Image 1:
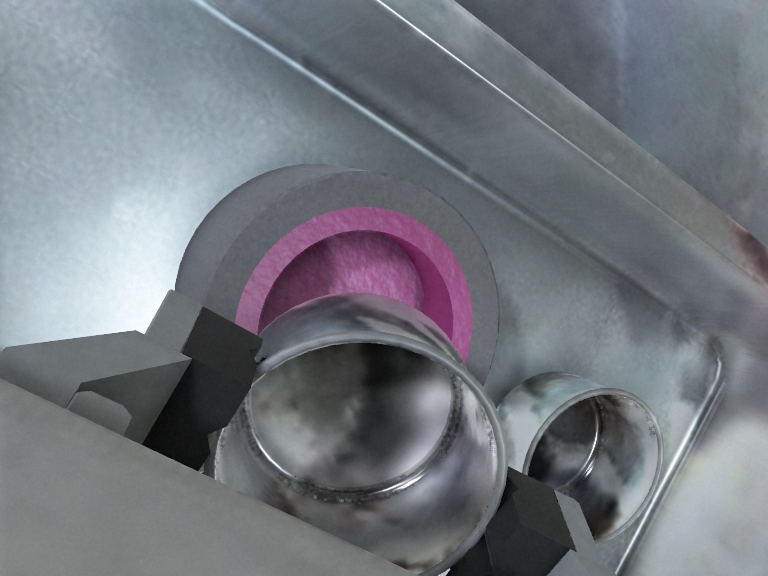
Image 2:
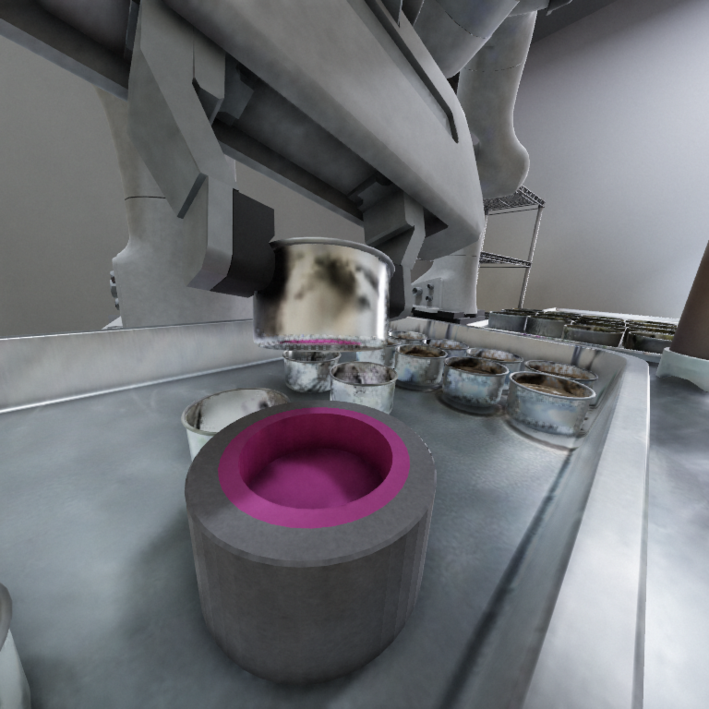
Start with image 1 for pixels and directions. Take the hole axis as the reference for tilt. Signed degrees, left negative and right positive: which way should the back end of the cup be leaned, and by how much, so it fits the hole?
+17°
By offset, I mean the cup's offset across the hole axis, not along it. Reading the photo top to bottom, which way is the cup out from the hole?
Toward the bottom
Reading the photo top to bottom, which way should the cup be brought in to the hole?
Toward the top
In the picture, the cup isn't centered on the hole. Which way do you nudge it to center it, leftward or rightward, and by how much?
Rightward, 11 mm
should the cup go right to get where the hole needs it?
yes
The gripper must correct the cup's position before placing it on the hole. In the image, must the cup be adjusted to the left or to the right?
To the right
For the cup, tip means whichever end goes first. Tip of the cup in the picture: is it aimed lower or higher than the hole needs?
higher
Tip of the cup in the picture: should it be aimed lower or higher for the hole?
lower
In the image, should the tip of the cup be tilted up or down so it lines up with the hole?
down
